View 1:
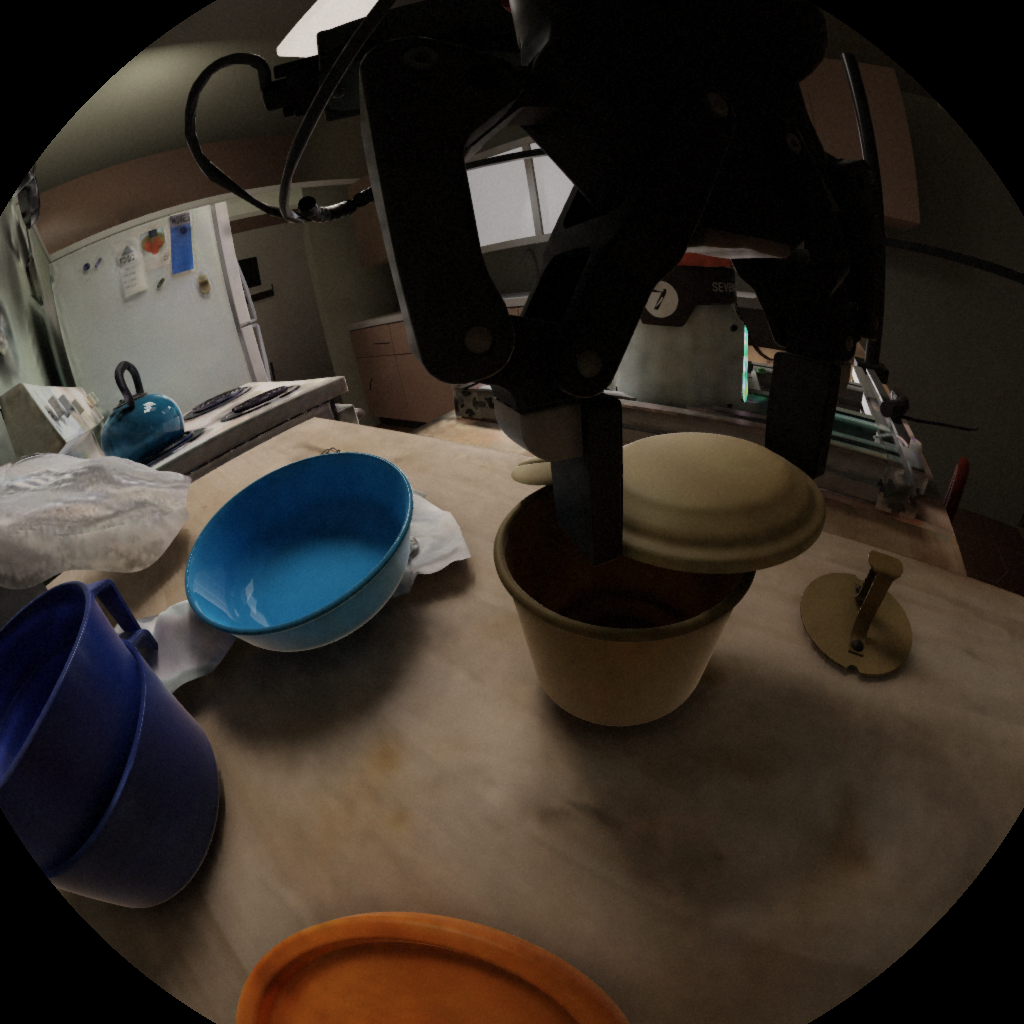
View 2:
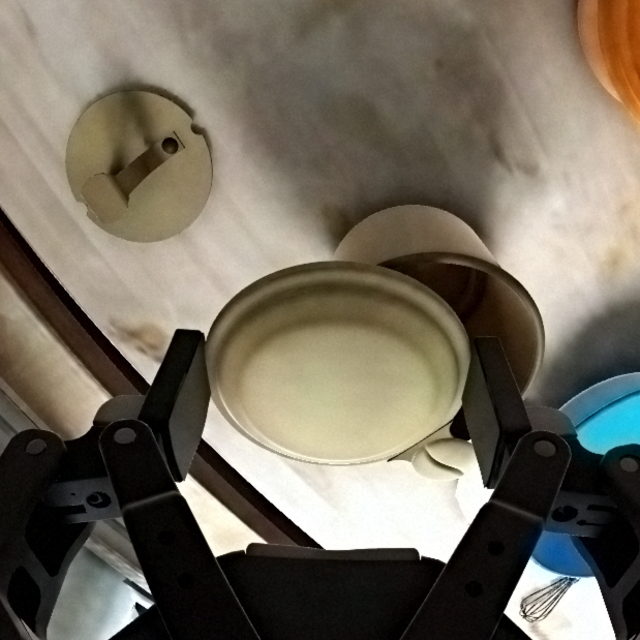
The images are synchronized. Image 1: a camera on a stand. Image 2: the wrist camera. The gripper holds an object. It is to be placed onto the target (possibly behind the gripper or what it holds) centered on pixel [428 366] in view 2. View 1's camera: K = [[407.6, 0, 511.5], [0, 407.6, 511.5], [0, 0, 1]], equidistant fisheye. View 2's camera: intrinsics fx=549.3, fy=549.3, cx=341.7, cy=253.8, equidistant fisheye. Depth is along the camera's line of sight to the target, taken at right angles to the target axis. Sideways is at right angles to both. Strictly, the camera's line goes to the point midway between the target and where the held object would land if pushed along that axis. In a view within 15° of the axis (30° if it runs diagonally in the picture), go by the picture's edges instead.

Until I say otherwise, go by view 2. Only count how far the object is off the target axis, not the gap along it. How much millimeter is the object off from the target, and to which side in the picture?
25.6 mm to the left

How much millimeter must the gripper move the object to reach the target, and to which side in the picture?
25.6 mm to the right

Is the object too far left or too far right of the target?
left

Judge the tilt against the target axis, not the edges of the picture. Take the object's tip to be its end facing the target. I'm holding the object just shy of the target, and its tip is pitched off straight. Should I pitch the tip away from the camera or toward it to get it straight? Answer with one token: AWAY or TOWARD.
AWAY

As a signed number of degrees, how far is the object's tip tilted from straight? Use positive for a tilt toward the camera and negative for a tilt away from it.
+4°
